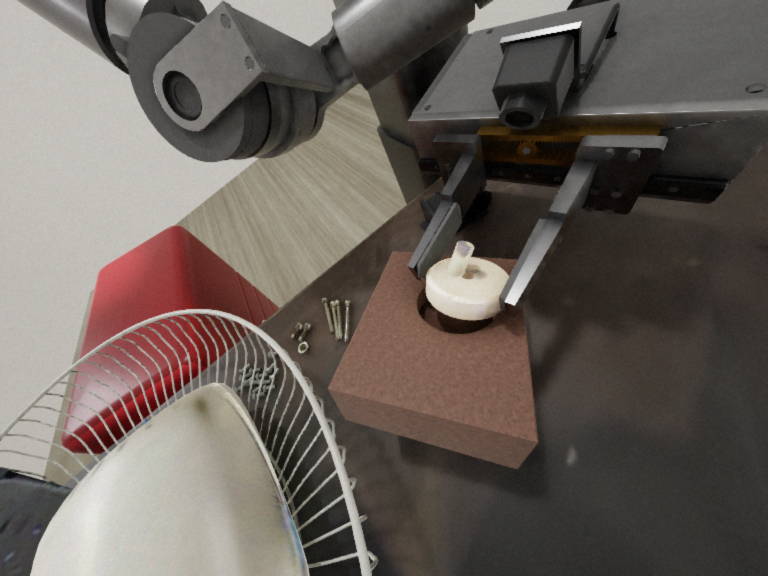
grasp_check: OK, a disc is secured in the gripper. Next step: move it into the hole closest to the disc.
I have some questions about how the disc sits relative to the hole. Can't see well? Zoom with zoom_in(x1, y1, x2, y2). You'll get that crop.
zoom_in(400, 230, 580, 410)
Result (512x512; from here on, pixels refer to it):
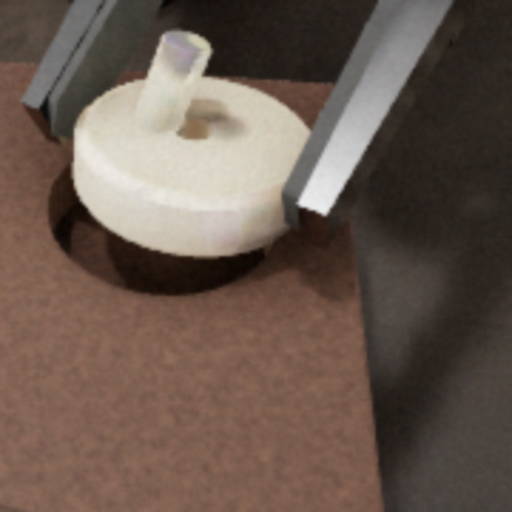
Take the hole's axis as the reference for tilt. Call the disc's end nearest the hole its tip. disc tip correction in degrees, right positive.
2
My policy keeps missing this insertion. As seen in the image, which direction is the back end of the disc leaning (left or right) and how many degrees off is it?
Right, 2 degrees
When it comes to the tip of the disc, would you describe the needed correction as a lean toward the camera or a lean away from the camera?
Away
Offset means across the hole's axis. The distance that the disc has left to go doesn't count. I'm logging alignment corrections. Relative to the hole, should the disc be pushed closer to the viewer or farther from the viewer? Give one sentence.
It should be pushed closer to the viewer.
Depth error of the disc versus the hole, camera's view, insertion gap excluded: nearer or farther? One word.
farther
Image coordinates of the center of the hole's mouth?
[158, 206]
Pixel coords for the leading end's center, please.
[184, 184]
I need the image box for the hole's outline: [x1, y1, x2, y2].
[47, 135, 276, 295]
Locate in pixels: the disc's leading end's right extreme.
[303, 197]
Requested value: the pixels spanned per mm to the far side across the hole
3.7
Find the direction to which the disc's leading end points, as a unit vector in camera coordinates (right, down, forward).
[0.07, 0.81, 0.59]
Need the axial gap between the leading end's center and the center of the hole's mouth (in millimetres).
5 mm
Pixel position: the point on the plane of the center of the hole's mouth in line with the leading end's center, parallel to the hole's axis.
[182, 203]
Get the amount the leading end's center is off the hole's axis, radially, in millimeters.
5 mm
